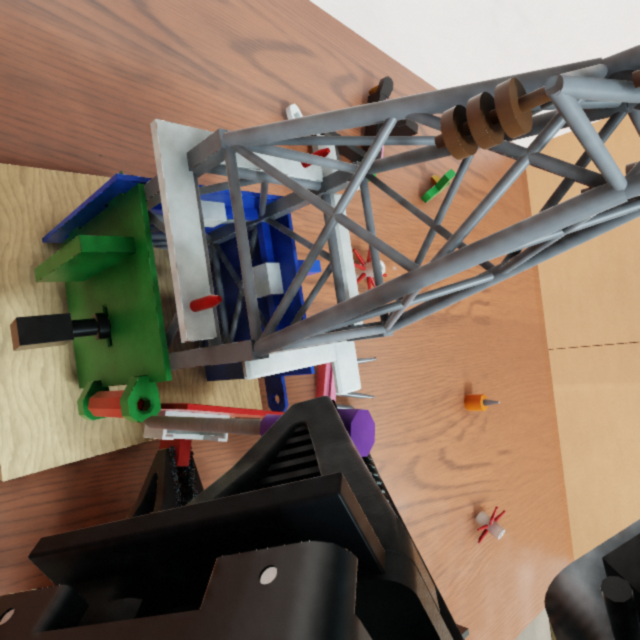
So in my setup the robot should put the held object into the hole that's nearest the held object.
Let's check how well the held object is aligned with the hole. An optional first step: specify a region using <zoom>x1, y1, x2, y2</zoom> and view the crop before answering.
<zoom>90, 380, 190, 480</zoom>
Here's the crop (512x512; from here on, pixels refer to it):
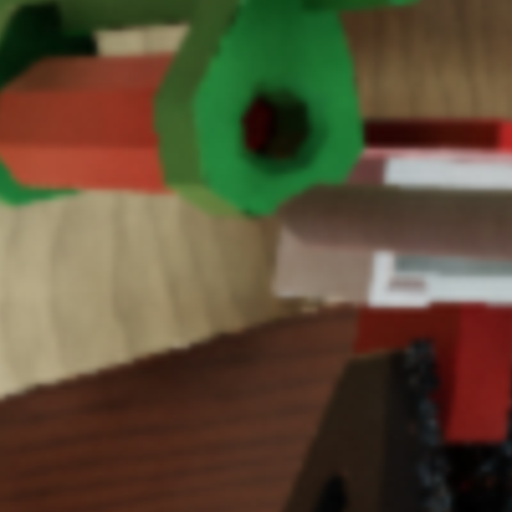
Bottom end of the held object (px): (284, 213)
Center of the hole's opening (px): (282, 124)
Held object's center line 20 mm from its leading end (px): (415, 220)
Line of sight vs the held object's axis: 33°
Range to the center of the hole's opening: 25.0 cm
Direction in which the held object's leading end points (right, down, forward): [-0.80, 0.10, 0.59]
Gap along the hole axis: 4 mm
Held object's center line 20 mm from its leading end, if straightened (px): (384, 218)
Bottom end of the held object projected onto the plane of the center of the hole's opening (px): (264, 212)
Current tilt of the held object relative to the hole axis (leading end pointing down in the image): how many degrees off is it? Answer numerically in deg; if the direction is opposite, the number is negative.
0
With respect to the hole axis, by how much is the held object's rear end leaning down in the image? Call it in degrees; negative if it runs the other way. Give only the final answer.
0
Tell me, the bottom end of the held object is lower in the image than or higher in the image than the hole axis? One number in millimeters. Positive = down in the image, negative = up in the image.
8
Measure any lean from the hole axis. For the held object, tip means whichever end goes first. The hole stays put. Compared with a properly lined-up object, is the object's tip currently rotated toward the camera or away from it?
The tip is rotated 9° toward the camera.
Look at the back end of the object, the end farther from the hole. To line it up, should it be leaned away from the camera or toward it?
Toward it
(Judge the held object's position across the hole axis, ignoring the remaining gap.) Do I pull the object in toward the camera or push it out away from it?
Push it out away from the camera, 1 mm.
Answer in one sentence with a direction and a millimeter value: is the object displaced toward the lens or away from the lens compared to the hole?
It is displaced 1 mm toward the lens.
